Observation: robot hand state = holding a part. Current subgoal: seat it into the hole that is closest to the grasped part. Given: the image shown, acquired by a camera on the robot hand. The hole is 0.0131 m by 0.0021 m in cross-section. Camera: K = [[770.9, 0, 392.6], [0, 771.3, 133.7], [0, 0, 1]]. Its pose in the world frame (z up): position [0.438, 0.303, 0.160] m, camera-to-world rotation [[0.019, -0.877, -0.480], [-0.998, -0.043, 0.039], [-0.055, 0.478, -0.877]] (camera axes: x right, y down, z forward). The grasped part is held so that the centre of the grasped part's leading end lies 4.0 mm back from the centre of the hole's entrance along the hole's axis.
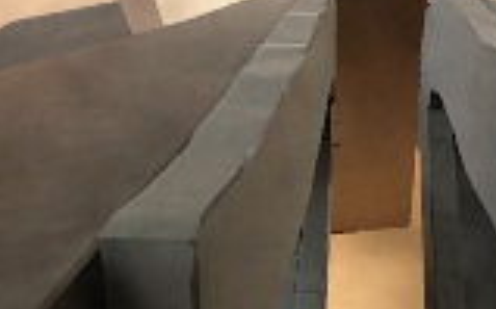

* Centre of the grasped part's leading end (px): [368, 226]
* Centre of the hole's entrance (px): [356, 226]
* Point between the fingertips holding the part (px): [378, 34]
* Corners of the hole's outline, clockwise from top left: [315, 225], [398, 216], [398, 227], [314, 236]
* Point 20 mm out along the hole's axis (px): [326, 135]
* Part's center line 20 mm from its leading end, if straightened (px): [338, 130]
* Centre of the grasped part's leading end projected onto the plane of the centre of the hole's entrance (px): [373, 242]
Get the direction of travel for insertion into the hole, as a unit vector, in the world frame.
[-0.94, -0.17, -0.29]
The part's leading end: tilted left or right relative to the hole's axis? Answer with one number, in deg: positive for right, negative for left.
-10.5
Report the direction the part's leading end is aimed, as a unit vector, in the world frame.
[-0.94, 0.04, -0.34]
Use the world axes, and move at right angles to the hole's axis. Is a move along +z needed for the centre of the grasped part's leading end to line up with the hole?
No
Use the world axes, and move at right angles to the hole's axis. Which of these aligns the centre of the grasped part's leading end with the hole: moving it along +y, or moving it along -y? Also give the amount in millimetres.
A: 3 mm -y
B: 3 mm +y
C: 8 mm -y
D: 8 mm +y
B
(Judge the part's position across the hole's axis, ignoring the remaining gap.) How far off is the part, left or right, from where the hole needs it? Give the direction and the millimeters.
2 mm right
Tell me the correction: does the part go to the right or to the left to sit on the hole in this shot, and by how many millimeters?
To the left, 2 millimeters
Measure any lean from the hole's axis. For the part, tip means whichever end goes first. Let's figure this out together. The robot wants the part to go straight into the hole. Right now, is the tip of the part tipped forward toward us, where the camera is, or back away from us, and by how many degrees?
Back away from us, 6.6 degrees.
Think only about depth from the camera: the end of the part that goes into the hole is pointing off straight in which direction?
Away from the camera
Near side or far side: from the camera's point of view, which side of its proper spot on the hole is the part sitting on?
Near side
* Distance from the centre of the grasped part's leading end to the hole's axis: 4 mm
